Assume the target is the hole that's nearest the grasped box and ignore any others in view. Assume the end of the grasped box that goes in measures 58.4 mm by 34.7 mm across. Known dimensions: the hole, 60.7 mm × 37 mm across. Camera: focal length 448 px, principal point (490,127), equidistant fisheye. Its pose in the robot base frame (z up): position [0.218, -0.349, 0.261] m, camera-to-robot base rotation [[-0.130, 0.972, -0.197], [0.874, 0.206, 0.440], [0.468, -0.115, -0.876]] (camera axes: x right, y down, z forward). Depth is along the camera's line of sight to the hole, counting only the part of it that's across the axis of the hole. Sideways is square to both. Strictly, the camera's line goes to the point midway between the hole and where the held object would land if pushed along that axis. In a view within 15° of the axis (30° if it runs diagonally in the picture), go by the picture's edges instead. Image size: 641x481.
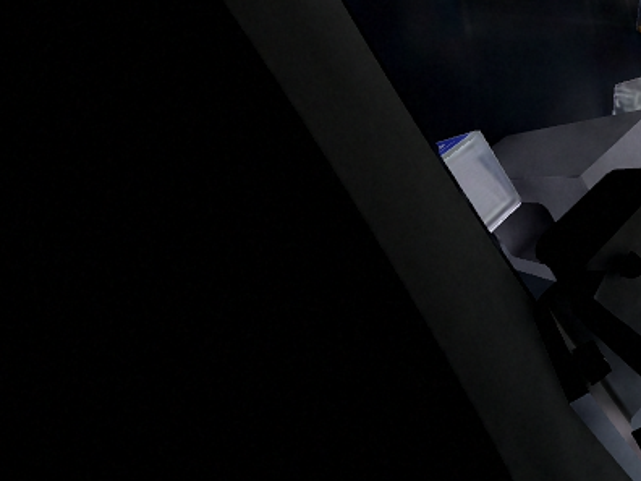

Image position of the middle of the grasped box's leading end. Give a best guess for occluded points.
(469,169)

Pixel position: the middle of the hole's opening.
(525,233)

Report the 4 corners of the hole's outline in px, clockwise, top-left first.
(475,199), (544,203), (586,274), (511,256)

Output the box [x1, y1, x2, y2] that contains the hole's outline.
[475, 199, 586, 274]

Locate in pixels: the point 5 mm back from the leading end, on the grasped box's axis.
(461,176)

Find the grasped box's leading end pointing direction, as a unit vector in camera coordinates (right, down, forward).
[0.67, -0.51, 0.54]

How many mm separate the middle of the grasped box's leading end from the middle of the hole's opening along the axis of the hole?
4.8 mm

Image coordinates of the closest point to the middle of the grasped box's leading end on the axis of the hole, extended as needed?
(518,240)

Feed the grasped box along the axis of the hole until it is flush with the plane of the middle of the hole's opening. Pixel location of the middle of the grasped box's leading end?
(477,163)

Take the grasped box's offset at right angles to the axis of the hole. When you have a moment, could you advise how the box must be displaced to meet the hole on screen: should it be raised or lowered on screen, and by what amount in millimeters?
Lowered, 37.8 mm

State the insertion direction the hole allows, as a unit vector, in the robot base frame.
[-0.68, 0.73, 0.00]

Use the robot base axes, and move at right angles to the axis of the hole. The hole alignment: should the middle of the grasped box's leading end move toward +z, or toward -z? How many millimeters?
4.8 mm +z

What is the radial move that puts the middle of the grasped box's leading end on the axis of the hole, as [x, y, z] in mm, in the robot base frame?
[28.1, 26.2, 4.8]

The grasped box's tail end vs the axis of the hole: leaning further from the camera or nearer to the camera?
Nearer

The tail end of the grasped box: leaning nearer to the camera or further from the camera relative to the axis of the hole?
Nearer

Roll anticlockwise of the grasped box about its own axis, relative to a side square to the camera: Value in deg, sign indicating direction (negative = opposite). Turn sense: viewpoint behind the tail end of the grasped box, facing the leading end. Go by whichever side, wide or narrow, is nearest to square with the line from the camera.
-14.4

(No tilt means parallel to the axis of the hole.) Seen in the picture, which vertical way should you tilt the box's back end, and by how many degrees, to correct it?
Up, 2.7°

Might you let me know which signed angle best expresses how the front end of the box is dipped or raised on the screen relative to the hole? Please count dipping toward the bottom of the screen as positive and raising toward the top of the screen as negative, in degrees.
-2.7°
